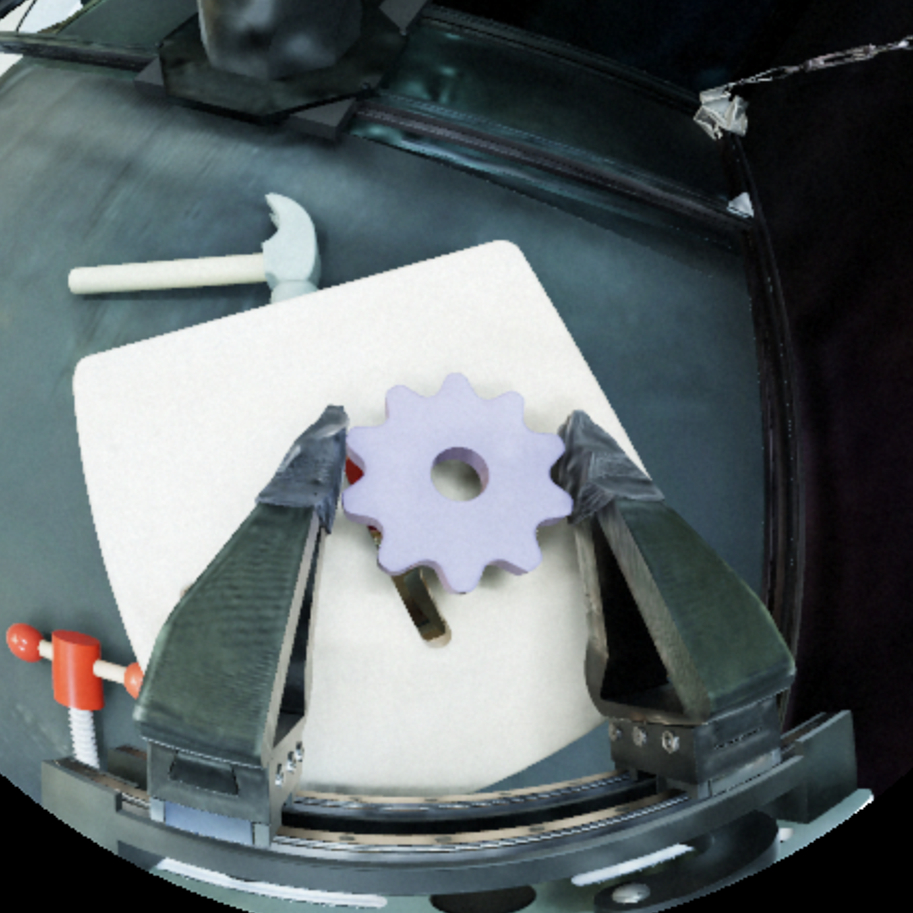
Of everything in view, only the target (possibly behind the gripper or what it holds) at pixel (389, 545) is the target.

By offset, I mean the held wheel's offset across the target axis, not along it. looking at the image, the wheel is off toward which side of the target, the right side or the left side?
the right side
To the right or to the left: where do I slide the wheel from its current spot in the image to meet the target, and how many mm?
To the left, 14.5 mm
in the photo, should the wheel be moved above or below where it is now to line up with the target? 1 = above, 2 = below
2
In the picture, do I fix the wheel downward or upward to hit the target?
Fix it downward in the picture.
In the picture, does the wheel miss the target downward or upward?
It misses upward in the picture.
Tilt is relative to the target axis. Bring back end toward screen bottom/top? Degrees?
Toward screen bottom, 10°
